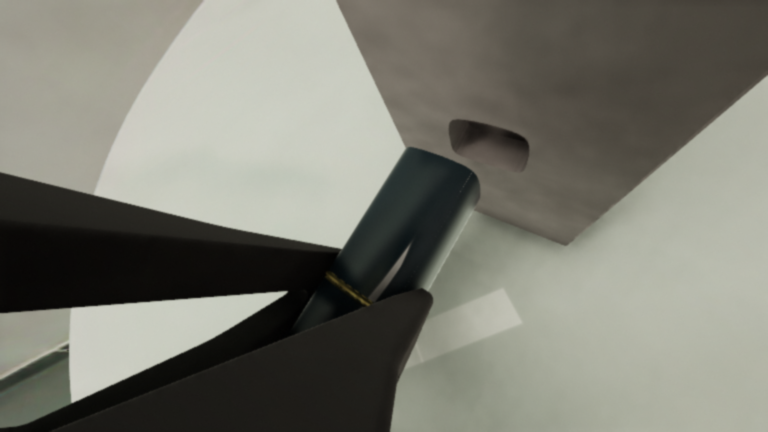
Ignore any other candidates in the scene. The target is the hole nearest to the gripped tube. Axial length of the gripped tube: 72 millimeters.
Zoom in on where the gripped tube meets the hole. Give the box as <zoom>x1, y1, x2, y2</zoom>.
<zoom>250, 40, 590, 380</zoom>
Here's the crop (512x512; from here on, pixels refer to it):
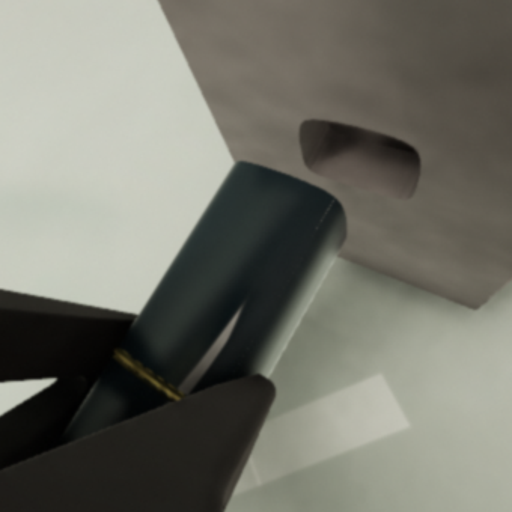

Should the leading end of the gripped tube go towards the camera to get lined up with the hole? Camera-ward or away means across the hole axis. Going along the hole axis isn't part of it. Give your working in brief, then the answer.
Leading end at [290, 199], hole at [355, 160]
Gap along the axis ≈ 13.1 mm
Pushed straight in, it lands at [323, 137]
Its miss has a component of 7.3 px towards the camera
Scale that way ≈ 2.96 px/mm
Offset = 7.3 / 2.96 = 2.5 mm
So: no

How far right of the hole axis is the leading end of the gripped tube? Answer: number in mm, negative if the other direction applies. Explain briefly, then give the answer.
Leading end at [290, 199], hole at [355, 160]
Gap along the axis ≈ 13.1 mm
Pushed straight in, it lands at [323, 137]
Its miss has a component of 39.3 px left
Scale that way ≈ 5.63 px/mm
Offset = 39.3 / 5.63 = 7.0 mm
So: -7.0

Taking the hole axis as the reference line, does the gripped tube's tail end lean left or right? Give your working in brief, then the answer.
Leading end at [290, 199]
30 mm back along its center line: [200, 349]
If it were straight, that would be at [207, 353]
The difference has a component of 7.7 px left
At about 6.1 px/mm, that's 7.7 / 6.1 = 1.3 mm
Its tail end leans asin(1.3 / 30) = 2° that way, so its leading end points right
So: left
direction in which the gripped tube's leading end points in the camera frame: [0.52, -0.84, 0.14]
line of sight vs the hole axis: 61°
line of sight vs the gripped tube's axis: 68°
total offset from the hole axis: 7.4 mm
